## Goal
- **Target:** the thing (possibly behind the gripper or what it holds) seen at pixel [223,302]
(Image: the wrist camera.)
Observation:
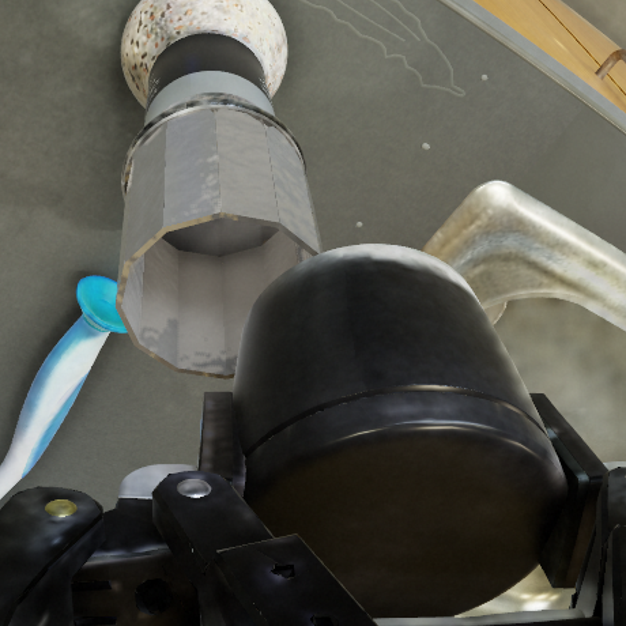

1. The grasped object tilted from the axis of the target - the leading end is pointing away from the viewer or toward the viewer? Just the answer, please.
away
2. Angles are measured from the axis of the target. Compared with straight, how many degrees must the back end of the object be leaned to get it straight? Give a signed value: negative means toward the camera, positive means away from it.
+2°
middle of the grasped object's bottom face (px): (362, 341)
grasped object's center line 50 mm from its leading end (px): (392, 540)
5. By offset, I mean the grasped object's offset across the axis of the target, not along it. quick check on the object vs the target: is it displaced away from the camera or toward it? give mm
toward the camera, 2.8 mm
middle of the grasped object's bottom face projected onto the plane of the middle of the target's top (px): (346, 274)
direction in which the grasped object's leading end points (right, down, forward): [0.03, -0.62, 0.79]
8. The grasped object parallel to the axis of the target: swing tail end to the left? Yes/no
no
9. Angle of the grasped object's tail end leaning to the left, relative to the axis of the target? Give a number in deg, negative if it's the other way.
3
